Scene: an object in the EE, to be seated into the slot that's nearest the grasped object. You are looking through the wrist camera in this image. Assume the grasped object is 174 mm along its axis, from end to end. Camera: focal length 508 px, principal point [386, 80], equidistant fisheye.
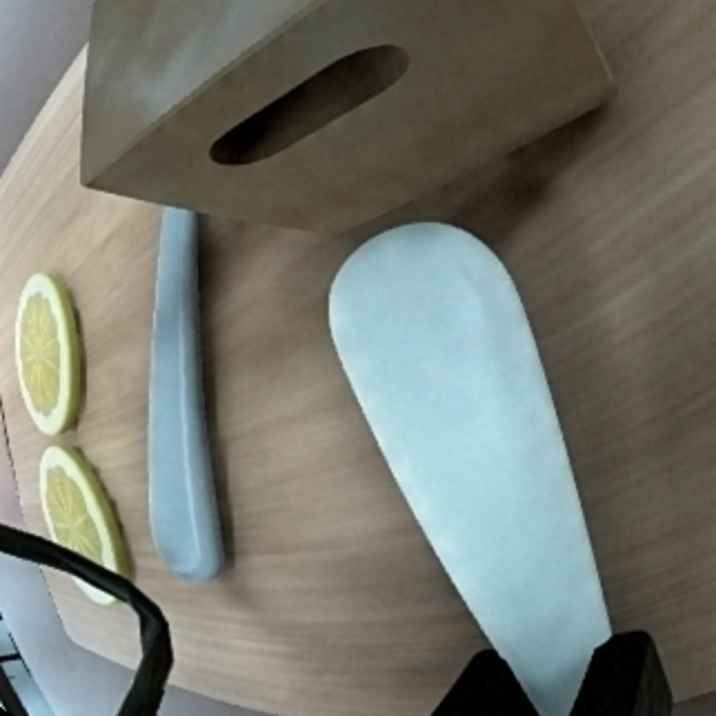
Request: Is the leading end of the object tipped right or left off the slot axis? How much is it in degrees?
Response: left, 4 degrees
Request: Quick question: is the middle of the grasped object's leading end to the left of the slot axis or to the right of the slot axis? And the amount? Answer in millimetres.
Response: right, 5.7 mm
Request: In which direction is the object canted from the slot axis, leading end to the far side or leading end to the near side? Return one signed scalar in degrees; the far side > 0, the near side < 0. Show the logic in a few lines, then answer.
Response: If it were straight, the object would be seen about 75° from end-on
It's seen about 81° from end-on
Its tail end leans 81 - 75 = 6° to the far side, so its leading end points to the near side
Final answer: -6
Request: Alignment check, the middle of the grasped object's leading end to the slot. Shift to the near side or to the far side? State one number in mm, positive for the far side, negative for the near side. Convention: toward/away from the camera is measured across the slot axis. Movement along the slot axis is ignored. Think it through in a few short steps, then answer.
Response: Leading end at [385, 231], slot at [301, 113]
Gap along the axis ≈ 9.1 mm
Pushed straight in, it lands at [367, 164]
Its miss has a component of 64.0 px to the far side
Scale that way ≈ 3.87 px/mm
Offset = 64.0 / 3.87 = 16.5 mm
Final answer: -16.5
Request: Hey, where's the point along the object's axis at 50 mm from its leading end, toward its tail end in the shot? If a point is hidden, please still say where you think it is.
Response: [524, 581]
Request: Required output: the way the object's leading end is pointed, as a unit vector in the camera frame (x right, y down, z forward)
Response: [-0.33, -0.85, 0.42]
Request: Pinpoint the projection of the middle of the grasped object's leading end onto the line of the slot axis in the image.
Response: [320, 200]
